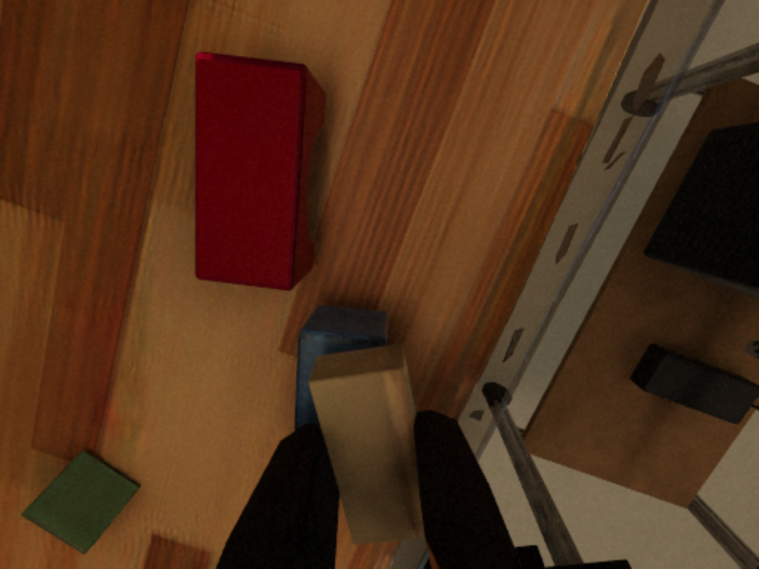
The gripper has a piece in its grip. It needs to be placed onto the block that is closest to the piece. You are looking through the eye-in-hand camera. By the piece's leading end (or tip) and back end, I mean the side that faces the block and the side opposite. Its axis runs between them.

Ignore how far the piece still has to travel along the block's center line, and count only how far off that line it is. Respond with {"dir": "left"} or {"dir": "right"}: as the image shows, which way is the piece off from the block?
{"dir": "right"}

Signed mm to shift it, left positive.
13.7 mm

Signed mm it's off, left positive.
-13.7 mm

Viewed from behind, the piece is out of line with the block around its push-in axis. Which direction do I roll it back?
Clockwise

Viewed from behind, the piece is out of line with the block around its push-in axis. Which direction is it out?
Counterclockwise

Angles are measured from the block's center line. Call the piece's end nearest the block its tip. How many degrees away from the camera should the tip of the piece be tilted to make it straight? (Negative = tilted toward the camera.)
4°

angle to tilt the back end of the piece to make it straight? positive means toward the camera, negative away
+4°

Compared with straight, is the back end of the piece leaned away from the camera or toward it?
Away from the camera
